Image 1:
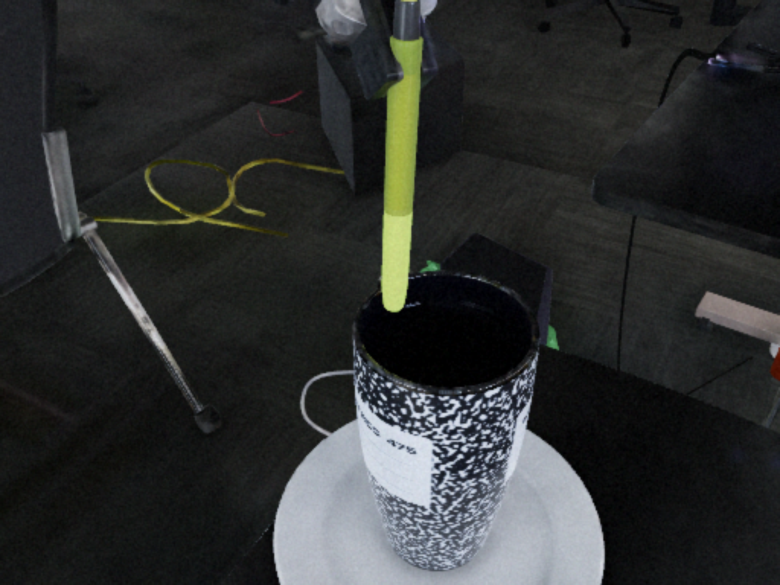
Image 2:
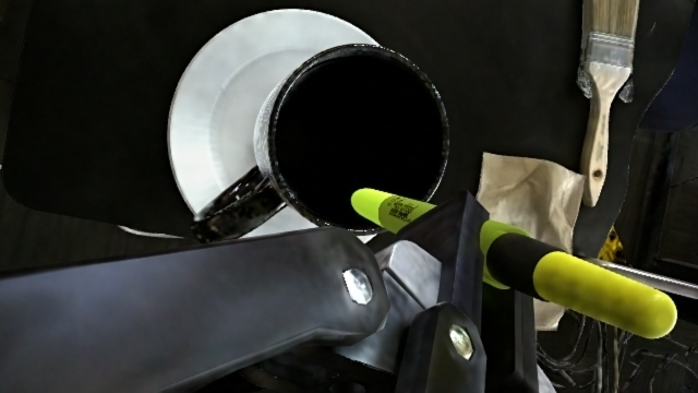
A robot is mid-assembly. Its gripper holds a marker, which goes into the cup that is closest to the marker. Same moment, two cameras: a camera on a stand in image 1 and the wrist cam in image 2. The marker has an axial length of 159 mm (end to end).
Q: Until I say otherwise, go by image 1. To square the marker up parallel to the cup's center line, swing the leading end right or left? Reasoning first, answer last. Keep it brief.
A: Leading end at [393, 307]
50 mm back along its center line: [397, 212]
If it were straight, that would be at [392, 216]
The difference has a component of 4.7 px right
At about 2.32 px/mm, that's 4.7 / 2.32 = 2.0 mm
Its back end leans asin(2.0 / 50) = 2° that way, so its leading end points left
Answer: Right
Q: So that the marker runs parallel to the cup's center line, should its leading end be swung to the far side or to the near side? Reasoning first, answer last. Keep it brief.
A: If it were straight, the marker would be seen about 51° from end-on
It's seen about 55° from end-on
Its back end leans 55 - 51 = 4° to the far side, so its leading end points to the near side
Answer: Far side
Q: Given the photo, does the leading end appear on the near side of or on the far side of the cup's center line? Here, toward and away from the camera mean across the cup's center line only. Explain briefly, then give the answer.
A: Image 1: leading end at [393, 307], cup at [445, 324]
Image 2: leading end at [360, 199], cup at [364, 142]
Let g be the gap along the axis, d the offset away from image 1's camera, and s the offset to the right in image 1
s ≈ -24.5 mm
In image 1 it looks 6.8 mm out along the axis: 0.76 g + 0.64 d + 0.03 s = 6.8
In image 2 it looks -1.9 mm out along the axis: 0.32 g - 0.93 d - 0.19 s = -1.9
Solving: g = 3.1 mm, d = 8.1 mm
Answer: Far side
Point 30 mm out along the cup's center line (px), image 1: [448, 272]
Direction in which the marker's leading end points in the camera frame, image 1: [-0.04, 0.83, 0.55]
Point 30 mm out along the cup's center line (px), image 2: [389, 142]
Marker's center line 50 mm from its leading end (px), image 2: [394, 213]
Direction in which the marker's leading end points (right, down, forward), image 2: [-0.21, -0.09, 0.97]
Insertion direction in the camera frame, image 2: [-0.29, -0.11, 0.95]
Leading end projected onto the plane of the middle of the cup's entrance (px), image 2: [358, 199]
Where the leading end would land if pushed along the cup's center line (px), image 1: [393, 312]
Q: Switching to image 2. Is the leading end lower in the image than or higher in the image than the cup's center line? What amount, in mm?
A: Lower, 25.8 mm
